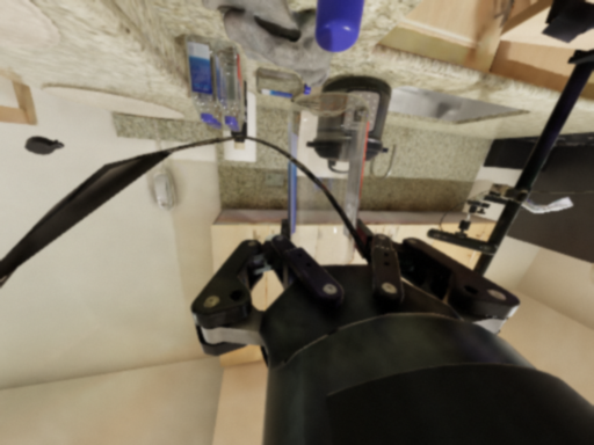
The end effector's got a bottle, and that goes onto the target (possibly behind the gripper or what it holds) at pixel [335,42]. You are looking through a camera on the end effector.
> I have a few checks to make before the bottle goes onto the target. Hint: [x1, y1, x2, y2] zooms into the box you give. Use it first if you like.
[210, 0, 500, 290]
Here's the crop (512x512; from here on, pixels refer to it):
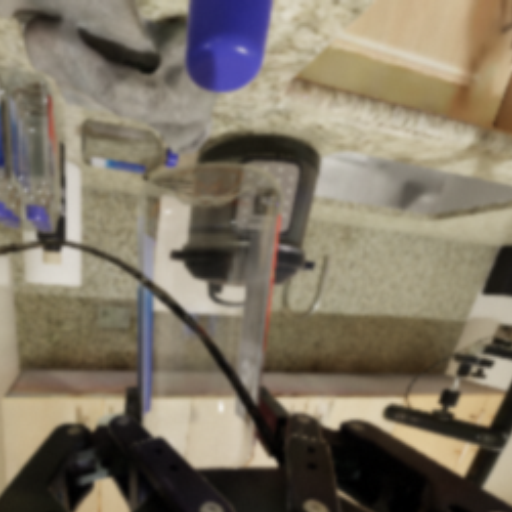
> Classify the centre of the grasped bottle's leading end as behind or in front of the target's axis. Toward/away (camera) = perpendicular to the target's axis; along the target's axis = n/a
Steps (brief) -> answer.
Leading end at (207, 184), target at (221, 75)
Gap along the axis ≈ 36.2 mm
Pushed straight on, it lands at (218, 81)
Its miss has a component of 6.5 px away from the viewer
Scale that way ≈ 1.55 px/mm
Offset = 6.5 / 1.55 = 4.2 mm
So: behind
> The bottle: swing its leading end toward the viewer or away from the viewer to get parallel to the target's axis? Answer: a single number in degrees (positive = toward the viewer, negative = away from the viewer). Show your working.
If it were straight, the bottle would be seen about 75° from end-on
It's seen about 72° from end-on
Its rear end leans 75 - 72 = 3° toward the viewer, so its leading end points away from the viewer
So: 3
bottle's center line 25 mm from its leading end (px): (203, 244)
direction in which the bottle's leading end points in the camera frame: [0.01, -0.96, -0.28]
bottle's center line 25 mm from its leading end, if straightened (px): (199, 244)
